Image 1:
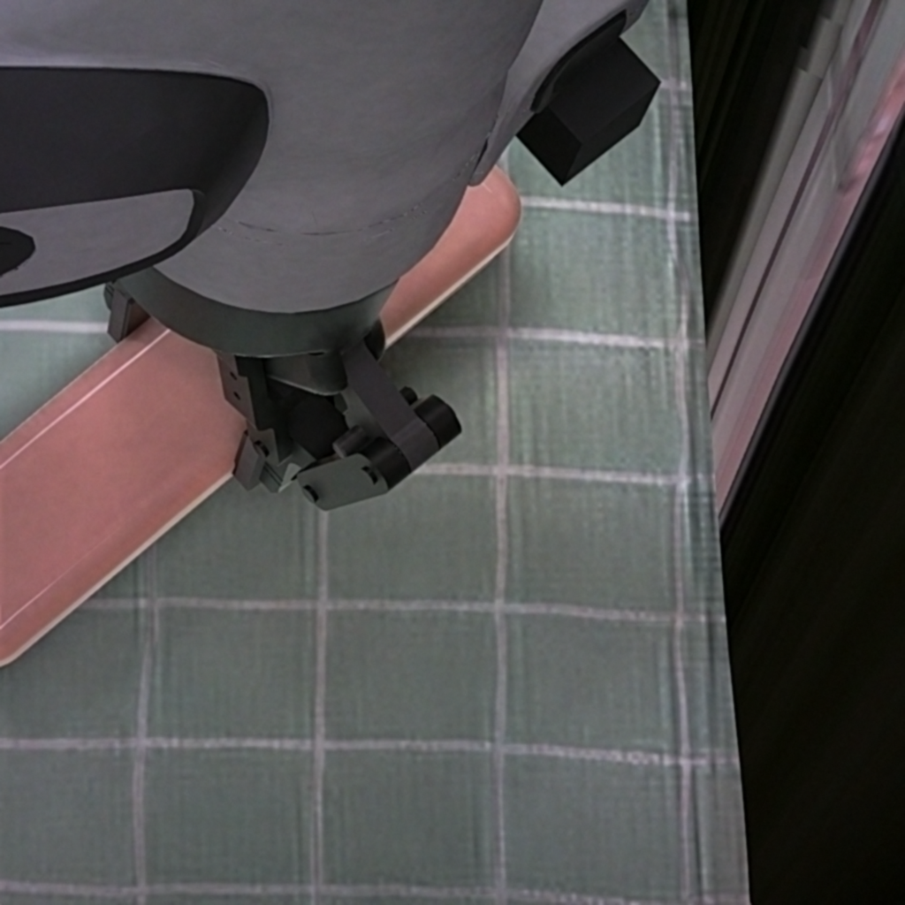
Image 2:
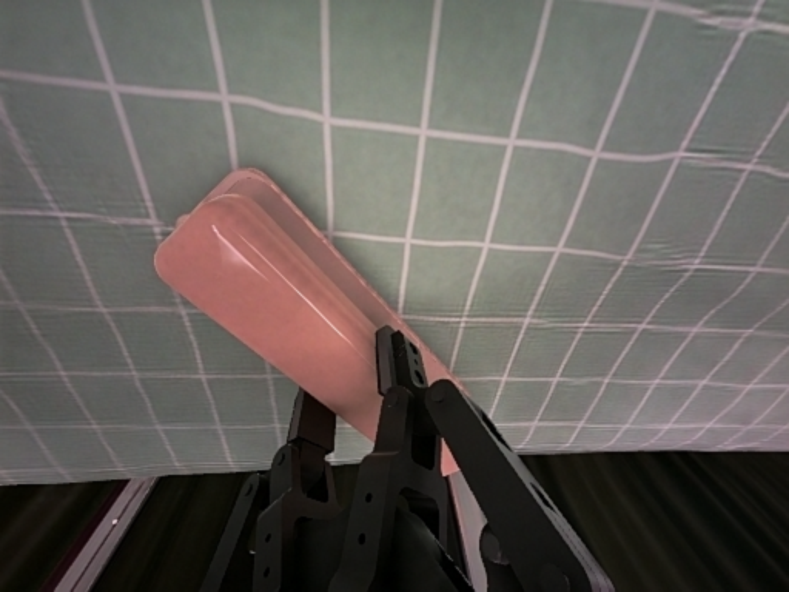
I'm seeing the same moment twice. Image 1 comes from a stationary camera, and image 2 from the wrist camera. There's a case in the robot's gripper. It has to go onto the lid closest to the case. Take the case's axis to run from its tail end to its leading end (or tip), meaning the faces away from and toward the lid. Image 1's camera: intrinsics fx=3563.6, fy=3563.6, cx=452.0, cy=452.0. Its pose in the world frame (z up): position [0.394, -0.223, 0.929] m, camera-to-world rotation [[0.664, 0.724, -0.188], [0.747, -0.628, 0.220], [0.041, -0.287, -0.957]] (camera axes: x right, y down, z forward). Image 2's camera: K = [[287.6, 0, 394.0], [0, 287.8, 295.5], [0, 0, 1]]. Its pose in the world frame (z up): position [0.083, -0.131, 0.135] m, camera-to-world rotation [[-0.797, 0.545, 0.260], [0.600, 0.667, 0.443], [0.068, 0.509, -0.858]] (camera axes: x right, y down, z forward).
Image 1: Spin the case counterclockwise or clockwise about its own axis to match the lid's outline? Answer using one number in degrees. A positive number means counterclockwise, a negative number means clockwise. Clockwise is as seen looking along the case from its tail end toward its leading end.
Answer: 0
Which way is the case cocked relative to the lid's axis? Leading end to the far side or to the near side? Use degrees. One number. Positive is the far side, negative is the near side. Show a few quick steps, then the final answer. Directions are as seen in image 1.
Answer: Leading end at [209, 389]
20 mm back along its center line: [207, 371]
If it were straight, that would be at [207, 366]
The difference has a component of 4.8 px to the near side
At about 3.63 px/mm, that's 4.8 / 3.63 = 1.3 mm
Its tail end leans asin(1.3 / 20) = 4° that way, so its leading end points to the far side
So: +4
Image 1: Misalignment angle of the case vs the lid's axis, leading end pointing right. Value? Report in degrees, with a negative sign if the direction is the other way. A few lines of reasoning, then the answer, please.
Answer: Leading end at [209, 389]
20 mm back along its center line: [207, 371]
If it were straight, that would be at [207, 366]
The difference has a component of 0.7 px left
At about 3.82 px/mm, that's 0.7 / 3.82 = 0.2 mm
Its tail end leans asin(0.2 / 20) = 1° that way, so its leading end points right
So: +1
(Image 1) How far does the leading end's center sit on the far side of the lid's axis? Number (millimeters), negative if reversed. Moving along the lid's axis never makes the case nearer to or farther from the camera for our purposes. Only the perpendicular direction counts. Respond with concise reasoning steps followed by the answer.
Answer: Image 1: leading end at [209, 389], lid at [190, 402]
Image 2: leading end at [356, 359], lid at [358, 336]
Let g be the gap along the axis, d the offset away from image 1's camera, and s the offset to the right in image 1
s ≈ 5.4 mm
In image 1 it looks 2.9 mm out along the axis: 0.3 g + 0.95 d - 0.01 s = 2.9
In image 2 it looks 12.4 mm out along the axis: 0.62 g - 0.11 d + 0.78 s = 12.4
Solving: g = 13.0 mm, d = -1.0 mm
So: -1.0
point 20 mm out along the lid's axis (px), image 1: [188, 379]
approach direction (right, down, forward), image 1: [-0.04, 0.29, 0.96]
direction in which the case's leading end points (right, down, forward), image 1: [-0.04, 0.22, 0.97]
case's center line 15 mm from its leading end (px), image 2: [353, 380]
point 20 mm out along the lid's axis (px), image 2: [356, 360]
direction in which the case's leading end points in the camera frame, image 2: [0.00, -0.50, 0.86]
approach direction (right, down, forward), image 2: [-0.07, -0.51, 0.86]
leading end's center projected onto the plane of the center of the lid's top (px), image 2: [357, 343]
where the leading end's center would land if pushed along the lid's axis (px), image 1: [210, 404]
